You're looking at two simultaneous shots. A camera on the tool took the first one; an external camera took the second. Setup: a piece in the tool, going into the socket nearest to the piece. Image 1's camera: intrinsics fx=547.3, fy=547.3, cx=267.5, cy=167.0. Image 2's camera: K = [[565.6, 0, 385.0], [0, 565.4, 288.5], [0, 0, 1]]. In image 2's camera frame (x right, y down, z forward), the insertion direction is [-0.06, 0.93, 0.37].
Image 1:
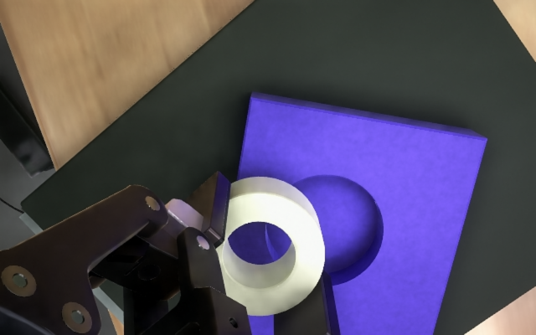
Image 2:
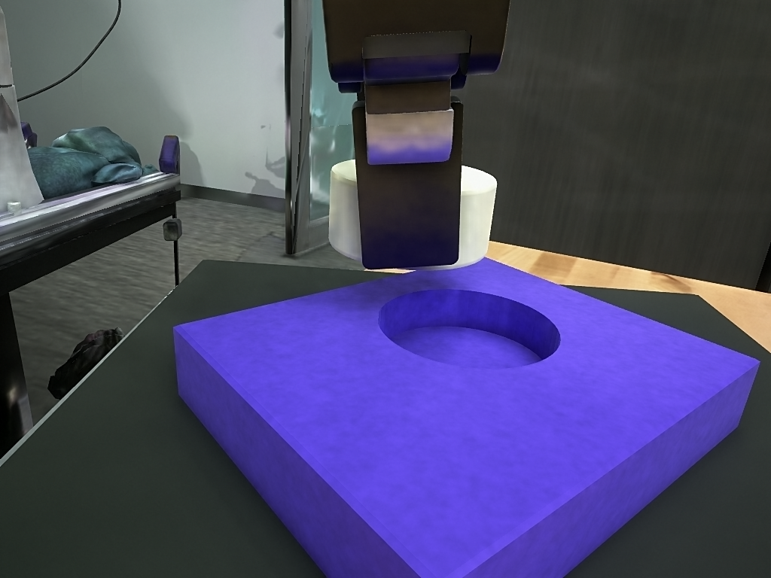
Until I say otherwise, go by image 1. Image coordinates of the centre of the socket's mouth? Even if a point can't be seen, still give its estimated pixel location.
(324, 232)
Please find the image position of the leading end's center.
(259, 234)
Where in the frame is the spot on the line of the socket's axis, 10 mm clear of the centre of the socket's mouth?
(326, 241)
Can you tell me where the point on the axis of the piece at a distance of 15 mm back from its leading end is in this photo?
(259, 250)
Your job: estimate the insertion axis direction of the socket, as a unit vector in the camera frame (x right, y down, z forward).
[0.01, -0.25, 0.97]
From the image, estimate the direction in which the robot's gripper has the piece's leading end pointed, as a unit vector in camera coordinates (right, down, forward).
[0.01, -0.25, 0.97]
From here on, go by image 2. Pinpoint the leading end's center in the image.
(407, 244)
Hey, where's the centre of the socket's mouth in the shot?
(467, 323)
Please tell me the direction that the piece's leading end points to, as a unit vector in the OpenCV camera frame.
[-0.07, 0.92, 0.38]
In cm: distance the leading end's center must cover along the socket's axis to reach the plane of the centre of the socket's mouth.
1.4 cm
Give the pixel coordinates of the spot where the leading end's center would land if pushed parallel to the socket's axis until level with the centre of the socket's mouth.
(404, 290)
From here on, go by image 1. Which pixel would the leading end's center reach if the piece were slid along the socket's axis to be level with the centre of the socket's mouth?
(260, 220)
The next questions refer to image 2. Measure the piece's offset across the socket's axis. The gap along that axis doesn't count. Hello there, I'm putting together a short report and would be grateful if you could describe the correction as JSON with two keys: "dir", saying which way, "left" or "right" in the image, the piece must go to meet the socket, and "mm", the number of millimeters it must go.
{"dir": "right", "mm": 18}
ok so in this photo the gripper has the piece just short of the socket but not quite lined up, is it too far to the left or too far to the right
too far to the left
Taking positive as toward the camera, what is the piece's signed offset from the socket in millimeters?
-18 mm
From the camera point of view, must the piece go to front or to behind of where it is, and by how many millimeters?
To front, 18 mm
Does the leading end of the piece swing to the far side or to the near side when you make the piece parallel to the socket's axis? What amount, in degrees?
0°
